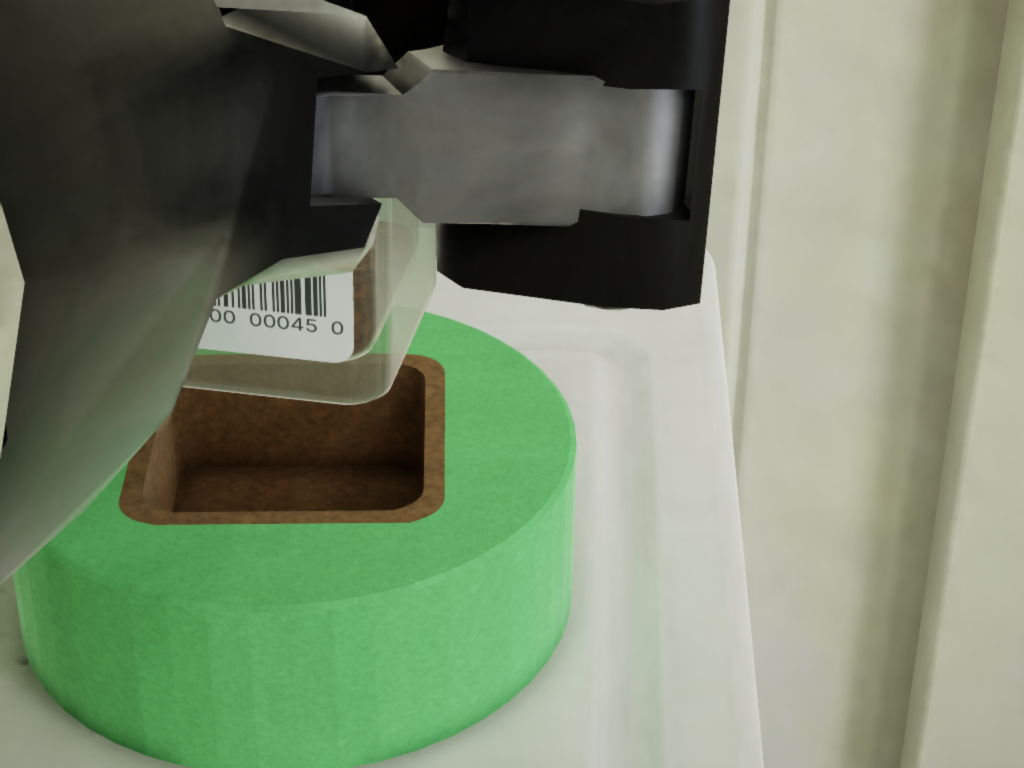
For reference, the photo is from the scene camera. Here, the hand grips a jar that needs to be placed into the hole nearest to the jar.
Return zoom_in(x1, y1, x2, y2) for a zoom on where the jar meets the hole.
zoom_in(30, 180, 510, 660)
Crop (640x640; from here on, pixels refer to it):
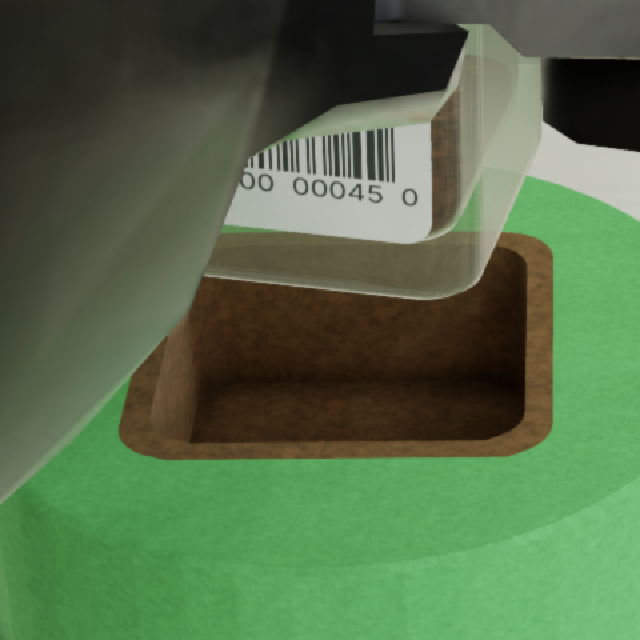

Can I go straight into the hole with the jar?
No. Turn the jar 11 deg counterclockwise, as seen from its back end. Then push it straight in.
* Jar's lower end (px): [336, 205]
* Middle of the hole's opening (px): [347, 337]
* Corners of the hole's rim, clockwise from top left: [188, 246], [527, 243], [524, 440], [143, 443]
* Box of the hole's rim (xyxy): [143, 243, 527, 443]
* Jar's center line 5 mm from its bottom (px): [334, 166]
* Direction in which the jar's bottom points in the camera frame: [-0.02, 0.87, 0.50]

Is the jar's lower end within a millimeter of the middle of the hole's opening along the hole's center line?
No
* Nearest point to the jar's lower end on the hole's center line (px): [339, 206]
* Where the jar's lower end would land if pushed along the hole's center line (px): [344, 337]
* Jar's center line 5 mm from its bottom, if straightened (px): [334, 167]
